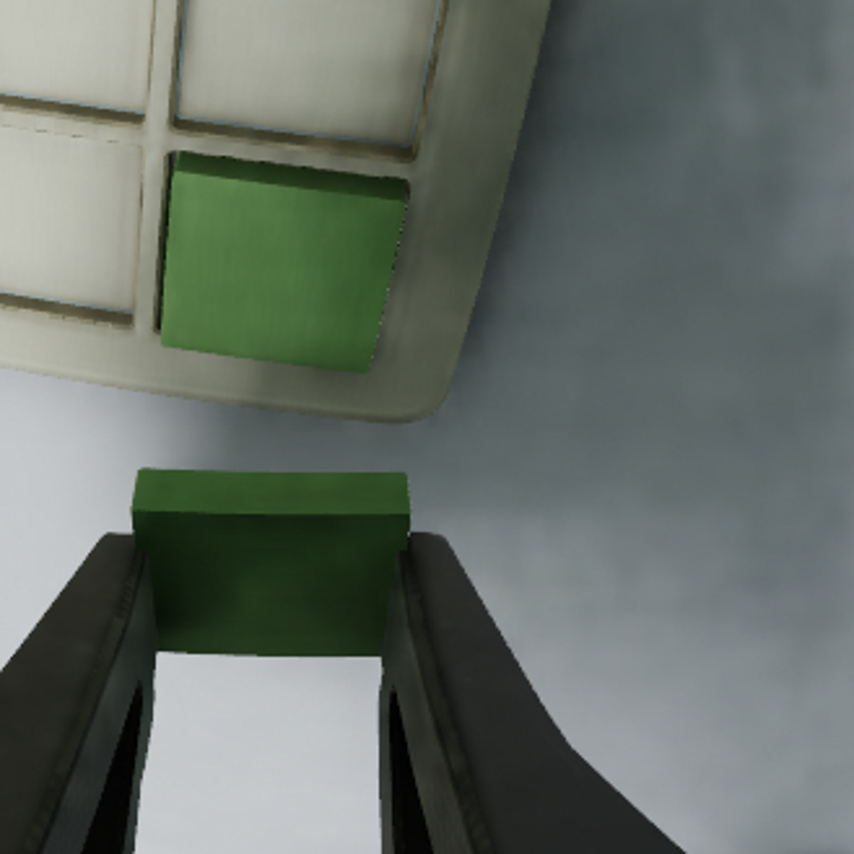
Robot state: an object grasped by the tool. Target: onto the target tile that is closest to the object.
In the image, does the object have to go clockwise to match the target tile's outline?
Yes.

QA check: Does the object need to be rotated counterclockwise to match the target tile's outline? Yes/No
No

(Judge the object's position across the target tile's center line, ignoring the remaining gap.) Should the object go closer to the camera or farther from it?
Closer
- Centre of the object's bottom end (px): (271, 551)
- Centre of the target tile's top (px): (276, 280)
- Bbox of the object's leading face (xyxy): [136, 466, 408, 617]
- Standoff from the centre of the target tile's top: 26.6 mm
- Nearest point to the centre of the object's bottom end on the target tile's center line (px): (255, 455)
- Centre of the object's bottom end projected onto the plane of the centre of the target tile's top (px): (288, 376)
